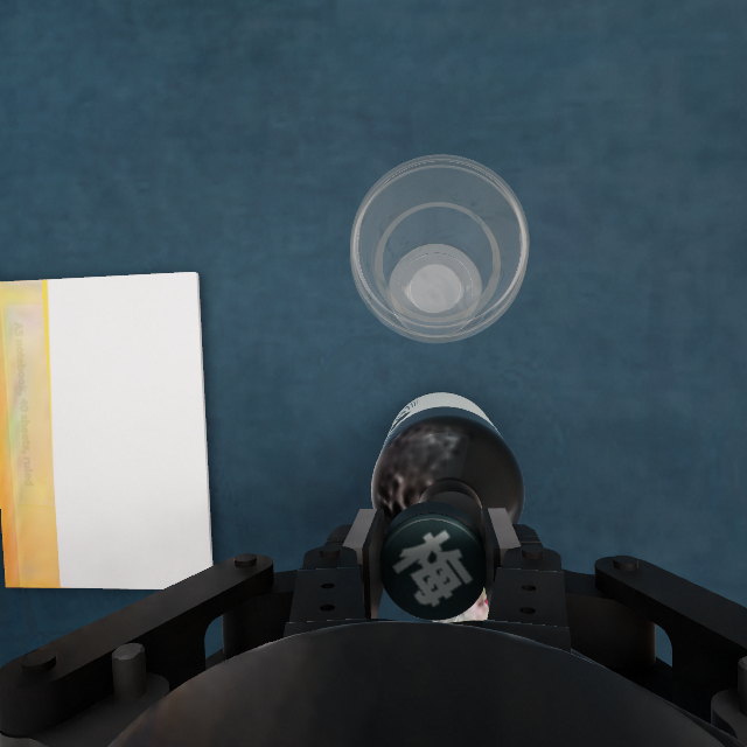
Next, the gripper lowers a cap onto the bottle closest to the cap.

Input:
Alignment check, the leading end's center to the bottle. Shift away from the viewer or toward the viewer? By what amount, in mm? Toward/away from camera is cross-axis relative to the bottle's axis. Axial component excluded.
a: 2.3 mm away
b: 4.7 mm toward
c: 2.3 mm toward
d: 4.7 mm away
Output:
a
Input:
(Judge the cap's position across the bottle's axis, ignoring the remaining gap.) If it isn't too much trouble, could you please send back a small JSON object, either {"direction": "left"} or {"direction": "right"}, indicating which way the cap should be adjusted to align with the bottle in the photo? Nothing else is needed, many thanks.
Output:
{"direction": "right"}
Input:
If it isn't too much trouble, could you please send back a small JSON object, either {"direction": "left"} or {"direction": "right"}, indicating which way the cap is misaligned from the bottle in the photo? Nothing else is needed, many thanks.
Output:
{"direction": "left"}
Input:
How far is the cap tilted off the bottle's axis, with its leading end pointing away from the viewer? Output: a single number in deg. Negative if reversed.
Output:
0.8
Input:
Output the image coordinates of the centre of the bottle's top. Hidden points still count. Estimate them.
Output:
(451, 525)
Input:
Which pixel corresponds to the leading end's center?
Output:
(433, 550)
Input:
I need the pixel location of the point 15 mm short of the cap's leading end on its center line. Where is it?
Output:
(432, 568)
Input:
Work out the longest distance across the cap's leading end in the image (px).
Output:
102 px
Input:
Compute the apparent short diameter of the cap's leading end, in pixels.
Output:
98 px
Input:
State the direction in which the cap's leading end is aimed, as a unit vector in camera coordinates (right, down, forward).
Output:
[0.10, -0.03, 0.99]
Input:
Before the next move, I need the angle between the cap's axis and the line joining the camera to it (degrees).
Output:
17.8°
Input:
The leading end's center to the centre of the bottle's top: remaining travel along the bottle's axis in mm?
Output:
32.6 mm
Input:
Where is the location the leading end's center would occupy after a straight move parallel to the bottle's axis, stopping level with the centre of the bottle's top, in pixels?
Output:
(432, 519)
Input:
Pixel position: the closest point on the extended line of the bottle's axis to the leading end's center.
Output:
(454, 557)
